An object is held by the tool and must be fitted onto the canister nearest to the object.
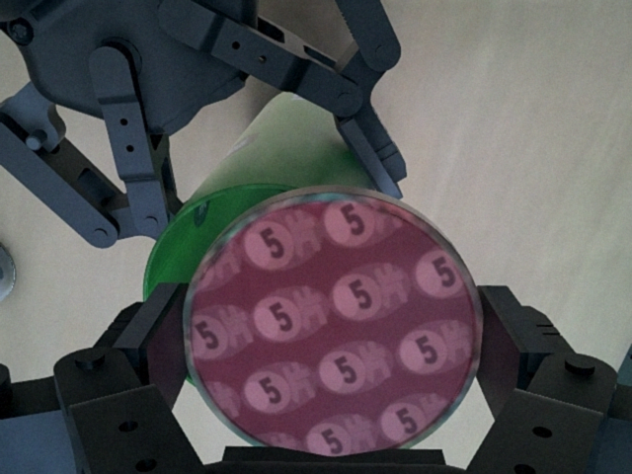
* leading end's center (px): (331,325)
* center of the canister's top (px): (268,307)
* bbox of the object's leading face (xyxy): [188, 184, 475, 447]
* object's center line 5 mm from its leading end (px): (331,334)
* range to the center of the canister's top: 16.2 cm
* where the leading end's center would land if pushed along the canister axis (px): (332,308)
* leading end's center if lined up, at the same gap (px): (264,324)
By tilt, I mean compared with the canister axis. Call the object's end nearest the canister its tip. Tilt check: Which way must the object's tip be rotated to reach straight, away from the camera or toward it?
The tip must be rotated 4° toward the camera.
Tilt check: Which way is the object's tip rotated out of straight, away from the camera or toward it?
The tip is rotated 4° away from the camera.
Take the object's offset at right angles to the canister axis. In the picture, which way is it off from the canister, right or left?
right
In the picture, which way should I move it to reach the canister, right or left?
left
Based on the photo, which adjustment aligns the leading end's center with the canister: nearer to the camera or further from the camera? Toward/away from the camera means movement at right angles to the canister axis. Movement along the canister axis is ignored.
further
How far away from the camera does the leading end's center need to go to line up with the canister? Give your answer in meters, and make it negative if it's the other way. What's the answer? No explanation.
0.0020
